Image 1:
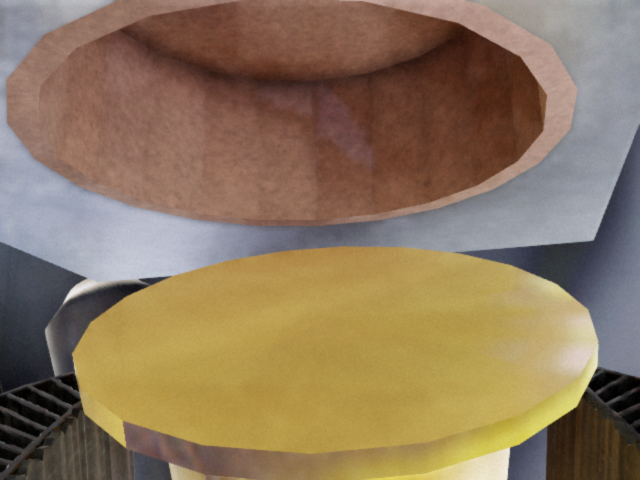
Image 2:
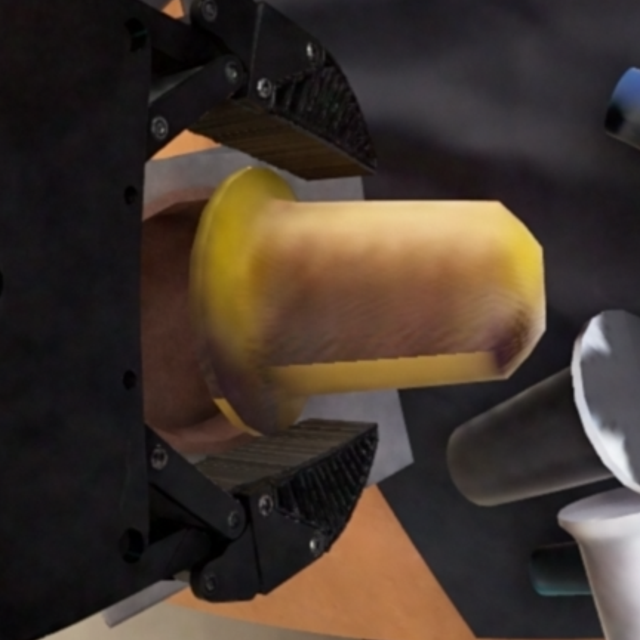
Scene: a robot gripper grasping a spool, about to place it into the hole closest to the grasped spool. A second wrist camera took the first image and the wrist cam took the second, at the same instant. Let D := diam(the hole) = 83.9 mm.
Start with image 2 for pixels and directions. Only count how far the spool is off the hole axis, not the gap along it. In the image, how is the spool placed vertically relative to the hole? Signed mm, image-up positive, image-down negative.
+6 mm
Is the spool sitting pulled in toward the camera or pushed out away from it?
Pushed out away from the camera, 5 mm.
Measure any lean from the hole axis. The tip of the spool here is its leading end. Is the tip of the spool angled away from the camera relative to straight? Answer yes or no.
no
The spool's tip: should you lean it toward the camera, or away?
away
